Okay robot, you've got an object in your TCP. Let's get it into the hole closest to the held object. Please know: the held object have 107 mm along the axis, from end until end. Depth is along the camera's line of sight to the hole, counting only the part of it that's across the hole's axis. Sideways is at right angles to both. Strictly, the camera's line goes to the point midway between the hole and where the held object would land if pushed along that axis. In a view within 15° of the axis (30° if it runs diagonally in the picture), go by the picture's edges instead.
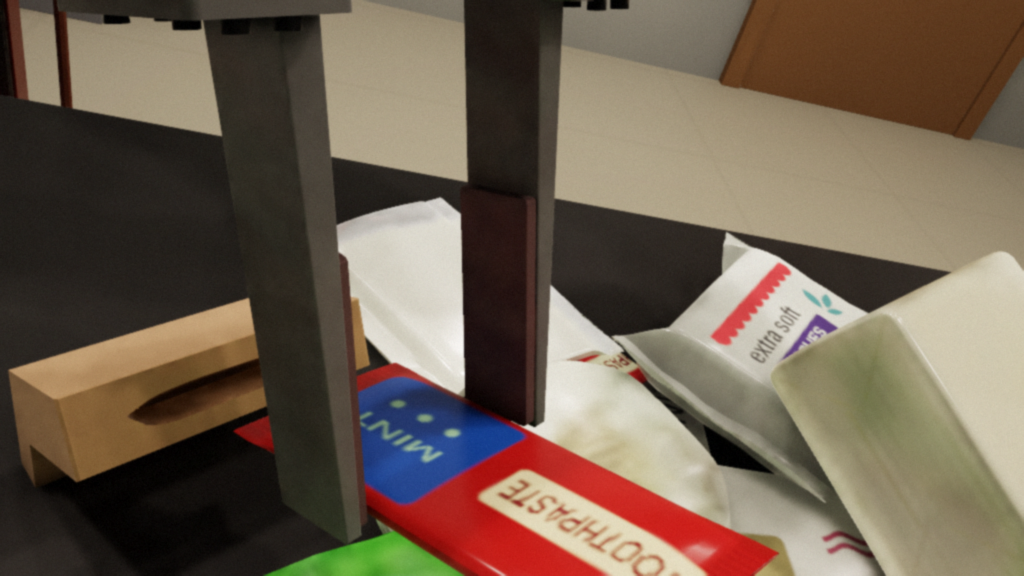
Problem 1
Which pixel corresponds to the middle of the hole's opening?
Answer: (227, 384)
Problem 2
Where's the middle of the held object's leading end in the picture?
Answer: (320, 393)
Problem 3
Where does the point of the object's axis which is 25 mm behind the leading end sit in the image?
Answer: (391, 432)
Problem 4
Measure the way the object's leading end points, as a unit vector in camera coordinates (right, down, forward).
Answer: [-0.77, -0.27, 0.58]
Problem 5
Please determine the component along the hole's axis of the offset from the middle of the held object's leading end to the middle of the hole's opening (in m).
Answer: 0.0306 m
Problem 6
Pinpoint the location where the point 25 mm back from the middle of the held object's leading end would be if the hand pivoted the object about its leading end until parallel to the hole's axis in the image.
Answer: (382, 416)
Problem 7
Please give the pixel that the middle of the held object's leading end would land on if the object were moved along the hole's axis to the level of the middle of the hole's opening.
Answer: (258, 370)
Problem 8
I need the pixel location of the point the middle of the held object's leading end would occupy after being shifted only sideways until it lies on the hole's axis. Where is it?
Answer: (288, 409)
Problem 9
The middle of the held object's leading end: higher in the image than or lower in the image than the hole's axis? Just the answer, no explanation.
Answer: Higher
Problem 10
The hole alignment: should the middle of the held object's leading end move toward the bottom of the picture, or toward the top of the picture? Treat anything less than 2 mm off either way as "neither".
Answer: Down
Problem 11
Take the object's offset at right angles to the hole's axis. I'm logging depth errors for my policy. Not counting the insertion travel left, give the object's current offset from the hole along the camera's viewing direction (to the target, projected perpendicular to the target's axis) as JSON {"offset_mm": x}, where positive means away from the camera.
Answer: {"offset_mm": 6.7}
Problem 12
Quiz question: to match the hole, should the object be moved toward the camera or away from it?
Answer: Toward it
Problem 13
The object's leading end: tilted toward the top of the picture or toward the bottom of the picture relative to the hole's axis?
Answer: Up
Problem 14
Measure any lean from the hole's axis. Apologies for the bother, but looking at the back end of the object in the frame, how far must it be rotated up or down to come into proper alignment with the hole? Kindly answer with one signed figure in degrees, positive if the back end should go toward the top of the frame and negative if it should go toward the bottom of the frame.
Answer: +5.5°
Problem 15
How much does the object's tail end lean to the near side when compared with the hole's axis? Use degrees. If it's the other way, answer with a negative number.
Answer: -10.6
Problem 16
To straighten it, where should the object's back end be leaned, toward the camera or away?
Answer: It should be leaned toward the camera.
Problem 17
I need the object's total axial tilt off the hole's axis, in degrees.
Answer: 11.9 deg
